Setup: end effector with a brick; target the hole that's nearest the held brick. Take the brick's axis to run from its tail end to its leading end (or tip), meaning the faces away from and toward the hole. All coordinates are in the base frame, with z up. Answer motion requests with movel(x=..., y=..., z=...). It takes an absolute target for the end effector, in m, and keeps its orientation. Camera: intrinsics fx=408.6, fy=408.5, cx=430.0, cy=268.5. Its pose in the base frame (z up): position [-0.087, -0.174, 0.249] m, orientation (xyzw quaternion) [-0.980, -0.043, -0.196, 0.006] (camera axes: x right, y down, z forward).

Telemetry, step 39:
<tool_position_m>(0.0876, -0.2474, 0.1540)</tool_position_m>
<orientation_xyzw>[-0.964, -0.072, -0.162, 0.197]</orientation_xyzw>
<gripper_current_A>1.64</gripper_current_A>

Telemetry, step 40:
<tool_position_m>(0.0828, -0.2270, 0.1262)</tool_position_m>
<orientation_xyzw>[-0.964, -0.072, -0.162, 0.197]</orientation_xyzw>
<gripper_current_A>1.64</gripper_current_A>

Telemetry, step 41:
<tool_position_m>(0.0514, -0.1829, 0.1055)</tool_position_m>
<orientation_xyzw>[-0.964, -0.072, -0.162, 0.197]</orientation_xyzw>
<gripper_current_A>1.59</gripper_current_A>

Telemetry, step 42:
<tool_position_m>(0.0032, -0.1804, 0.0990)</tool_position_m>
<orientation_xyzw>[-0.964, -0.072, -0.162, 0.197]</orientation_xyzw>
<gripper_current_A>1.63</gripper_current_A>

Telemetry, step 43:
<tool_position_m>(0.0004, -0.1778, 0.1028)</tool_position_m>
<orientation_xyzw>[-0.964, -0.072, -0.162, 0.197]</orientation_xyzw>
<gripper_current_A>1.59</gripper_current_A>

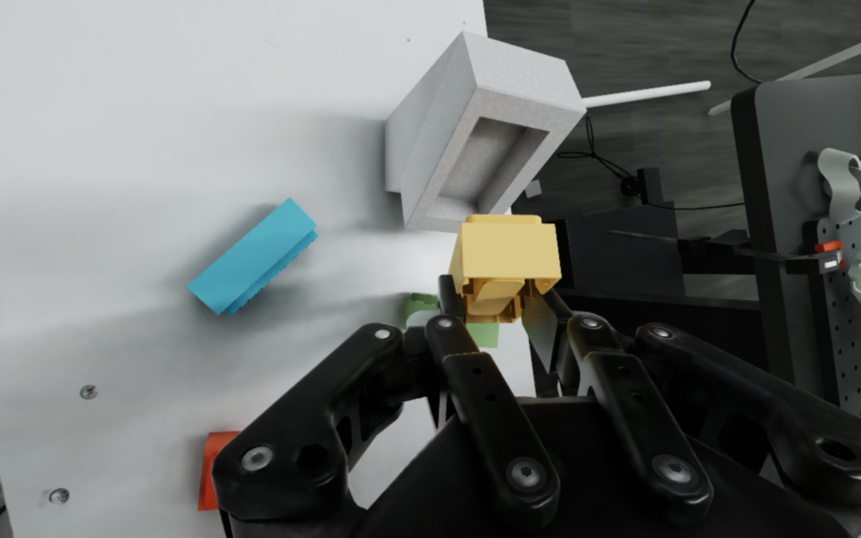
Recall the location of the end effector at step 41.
(0.0514, -0.1829, 0.1055)
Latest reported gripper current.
1.59 A
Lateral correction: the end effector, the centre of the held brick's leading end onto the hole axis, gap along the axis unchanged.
movel(x=0.0044, y=-0.1780, z=0.1025)
